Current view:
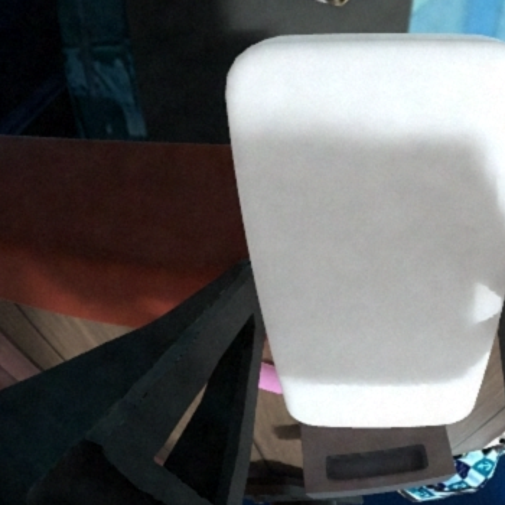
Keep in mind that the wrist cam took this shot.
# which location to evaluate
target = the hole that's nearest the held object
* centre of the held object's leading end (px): [380, 410]
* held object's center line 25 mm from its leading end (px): [381, 369]
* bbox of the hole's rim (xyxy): [324, 442, 429, 481]
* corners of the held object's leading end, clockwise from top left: [308, 390], [451, 389], [457, 425], [303, 426]
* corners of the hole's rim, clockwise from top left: [324, 455], [424, 442], [429, 468], [327, 481]
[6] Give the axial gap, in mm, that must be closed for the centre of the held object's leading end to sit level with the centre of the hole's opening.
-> Can't tell exactly when looking along the axis: probably 114 to 141 mm. A look from the side would help.
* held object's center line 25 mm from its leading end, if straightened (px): [381, 386]
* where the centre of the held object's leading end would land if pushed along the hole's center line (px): [377, 464]
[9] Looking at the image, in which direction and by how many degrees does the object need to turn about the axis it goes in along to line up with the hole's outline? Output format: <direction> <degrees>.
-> counterclockwise 8.0
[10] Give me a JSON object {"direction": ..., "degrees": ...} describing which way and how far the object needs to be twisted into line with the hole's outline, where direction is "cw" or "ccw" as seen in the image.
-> {"direction": "ccw", "degrees": 8.0}
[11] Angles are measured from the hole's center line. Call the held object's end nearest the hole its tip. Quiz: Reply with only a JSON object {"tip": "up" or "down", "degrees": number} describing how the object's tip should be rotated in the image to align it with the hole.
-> {"tip": "up", "degrees": 13.1}
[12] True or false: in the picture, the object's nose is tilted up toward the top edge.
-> False
